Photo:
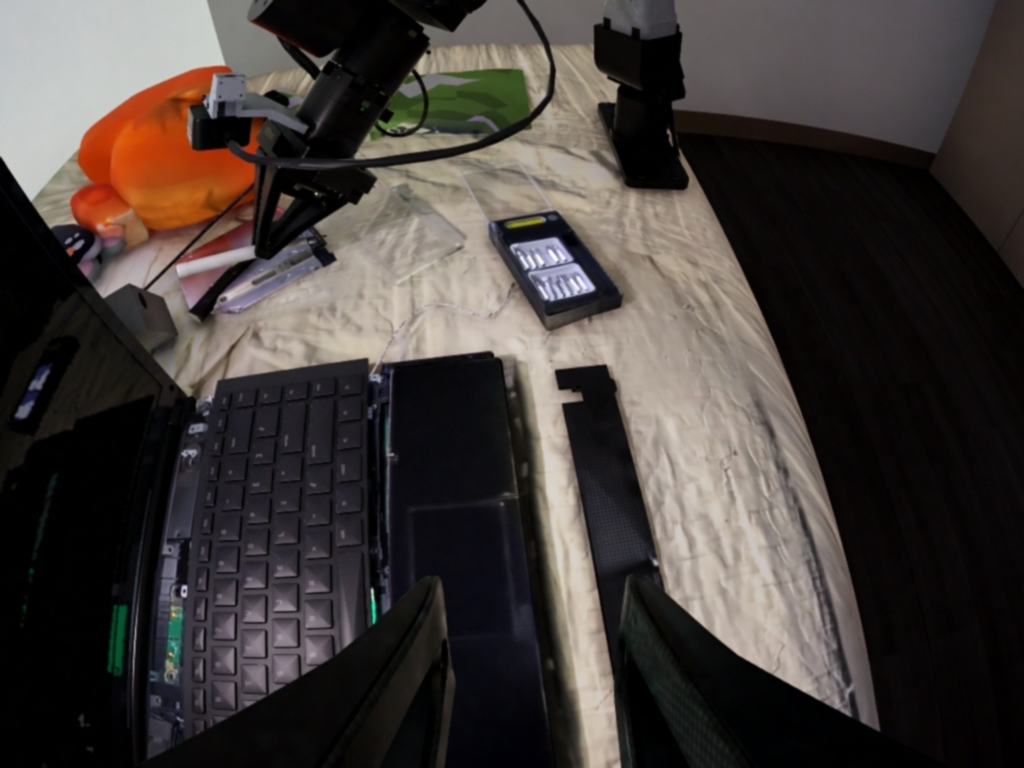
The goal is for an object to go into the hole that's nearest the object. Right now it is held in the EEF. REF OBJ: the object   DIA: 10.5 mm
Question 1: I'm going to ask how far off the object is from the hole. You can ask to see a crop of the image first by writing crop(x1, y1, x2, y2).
crop(110, 220, 220, 330)
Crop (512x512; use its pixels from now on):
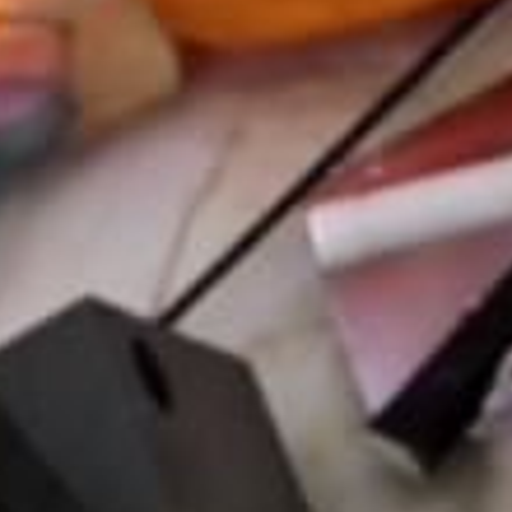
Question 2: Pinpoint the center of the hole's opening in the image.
[152, 375]
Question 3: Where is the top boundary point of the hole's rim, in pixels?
[134, 336]
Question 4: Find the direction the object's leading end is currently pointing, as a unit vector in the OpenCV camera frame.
[-0.79, 0.29, -0.54]
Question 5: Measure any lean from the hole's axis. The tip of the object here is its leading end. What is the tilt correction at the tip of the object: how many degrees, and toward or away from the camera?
11° away from the camera
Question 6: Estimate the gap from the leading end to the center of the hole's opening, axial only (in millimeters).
35.6
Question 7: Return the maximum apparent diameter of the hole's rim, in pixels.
86
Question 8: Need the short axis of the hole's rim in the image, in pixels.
22
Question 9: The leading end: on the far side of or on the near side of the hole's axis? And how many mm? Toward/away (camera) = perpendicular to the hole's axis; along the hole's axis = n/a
Hard to tell from this view: probably between 8.0 mm to the near side and 5.0 mm to the far side. I'd look again from closer, or from another side.
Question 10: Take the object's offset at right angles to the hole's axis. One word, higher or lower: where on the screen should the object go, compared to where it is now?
lower
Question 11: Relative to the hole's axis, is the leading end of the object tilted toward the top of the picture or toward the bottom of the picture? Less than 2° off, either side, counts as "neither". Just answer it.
up
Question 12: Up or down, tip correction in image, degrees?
Down 12°
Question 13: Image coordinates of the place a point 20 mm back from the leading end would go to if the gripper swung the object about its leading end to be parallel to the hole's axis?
[415, 186]
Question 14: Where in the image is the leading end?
[312, 241]
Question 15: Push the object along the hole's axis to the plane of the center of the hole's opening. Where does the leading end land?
[134, 339]
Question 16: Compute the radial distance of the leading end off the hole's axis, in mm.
7.0
